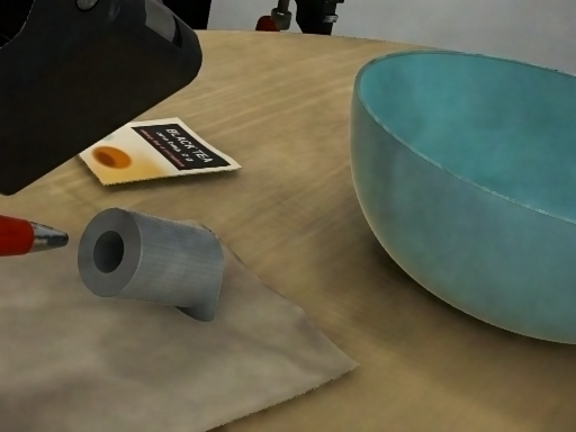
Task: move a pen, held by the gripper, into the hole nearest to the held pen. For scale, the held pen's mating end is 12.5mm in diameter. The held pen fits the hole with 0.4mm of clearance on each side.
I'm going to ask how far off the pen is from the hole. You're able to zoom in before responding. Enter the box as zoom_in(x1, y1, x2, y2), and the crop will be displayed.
zoom_in(0, 150, 190, 340)
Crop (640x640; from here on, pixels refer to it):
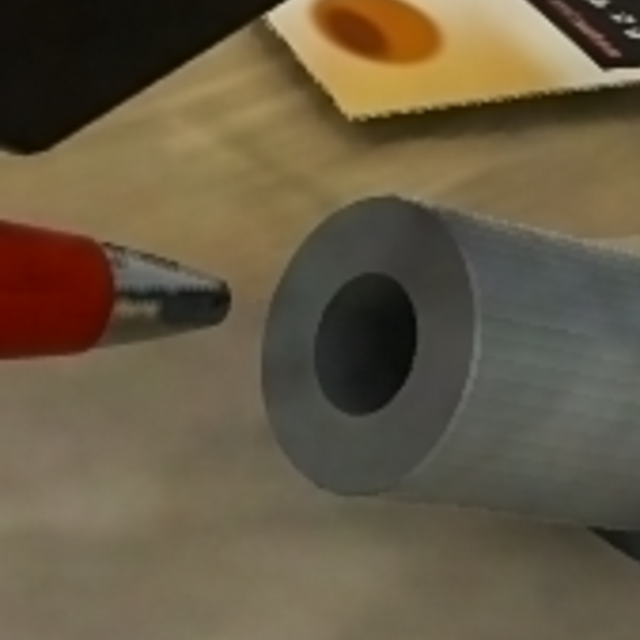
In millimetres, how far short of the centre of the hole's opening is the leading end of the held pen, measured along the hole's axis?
12 mm
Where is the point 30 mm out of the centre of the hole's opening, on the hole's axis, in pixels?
[102, 296]
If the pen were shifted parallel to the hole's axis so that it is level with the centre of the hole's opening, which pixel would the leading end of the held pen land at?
[322, 320]
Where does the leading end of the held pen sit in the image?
[219, 301]
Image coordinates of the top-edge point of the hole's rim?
[379, 273]
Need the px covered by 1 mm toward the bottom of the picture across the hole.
10.9
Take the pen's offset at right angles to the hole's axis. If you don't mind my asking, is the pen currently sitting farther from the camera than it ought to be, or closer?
farther
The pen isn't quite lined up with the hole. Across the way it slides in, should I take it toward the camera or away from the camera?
toward
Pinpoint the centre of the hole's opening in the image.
[365, 343]
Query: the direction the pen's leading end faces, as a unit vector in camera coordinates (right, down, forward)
[0.60, 0.06, 0.80]
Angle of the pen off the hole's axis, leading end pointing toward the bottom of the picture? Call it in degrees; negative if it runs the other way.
-6
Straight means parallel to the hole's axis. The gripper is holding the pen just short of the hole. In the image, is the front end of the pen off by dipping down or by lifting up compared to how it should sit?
up
